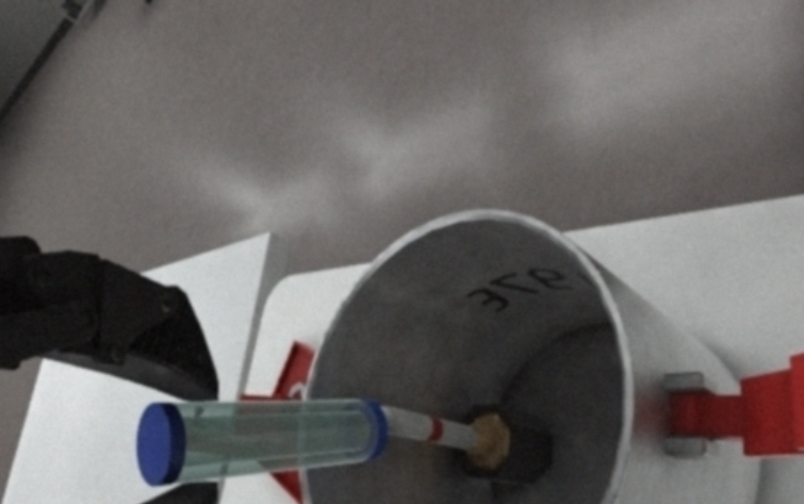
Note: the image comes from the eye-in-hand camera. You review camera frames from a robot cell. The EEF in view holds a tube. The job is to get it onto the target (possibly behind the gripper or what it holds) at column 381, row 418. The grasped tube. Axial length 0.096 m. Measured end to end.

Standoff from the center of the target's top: 6.8 mm
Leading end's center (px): (367, 430)
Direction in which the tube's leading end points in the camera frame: [0.68, 0.06, 0.73]
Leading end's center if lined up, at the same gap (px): (370, 416)
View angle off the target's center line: 46.8°
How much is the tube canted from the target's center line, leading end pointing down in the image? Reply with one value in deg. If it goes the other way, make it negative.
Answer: -10.9
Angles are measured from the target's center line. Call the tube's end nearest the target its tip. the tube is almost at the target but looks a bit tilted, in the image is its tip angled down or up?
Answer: its tip is angled up.
